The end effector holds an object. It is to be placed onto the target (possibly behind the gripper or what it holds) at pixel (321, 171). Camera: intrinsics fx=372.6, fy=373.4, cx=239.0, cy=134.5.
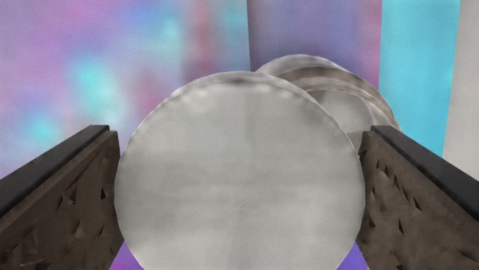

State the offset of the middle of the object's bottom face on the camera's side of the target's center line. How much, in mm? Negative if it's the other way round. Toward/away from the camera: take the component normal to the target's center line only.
7.0

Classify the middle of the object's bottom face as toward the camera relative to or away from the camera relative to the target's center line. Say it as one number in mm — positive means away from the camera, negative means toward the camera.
-7.0

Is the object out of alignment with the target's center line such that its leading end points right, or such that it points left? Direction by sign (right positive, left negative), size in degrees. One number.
-1.3

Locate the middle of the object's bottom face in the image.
(239, 176)

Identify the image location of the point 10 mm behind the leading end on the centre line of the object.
(239, 196)

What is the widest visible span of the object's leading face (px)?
212

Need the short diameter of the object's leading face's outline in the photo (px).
196

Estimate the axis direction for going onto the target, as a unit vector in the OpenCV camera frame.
[0.03, -0.30, 0.95]

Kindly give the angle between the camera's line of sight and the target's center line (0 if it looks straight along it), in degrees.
25.5

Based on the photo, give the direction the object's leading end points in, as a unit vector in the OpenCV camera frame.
[0.01, -0.29, 0.96]

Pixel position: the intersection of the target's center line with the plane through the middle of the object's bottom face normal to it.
(328, 187)

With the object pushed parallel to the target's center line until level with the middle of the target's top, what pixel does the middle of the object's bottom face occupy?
(240, 161)
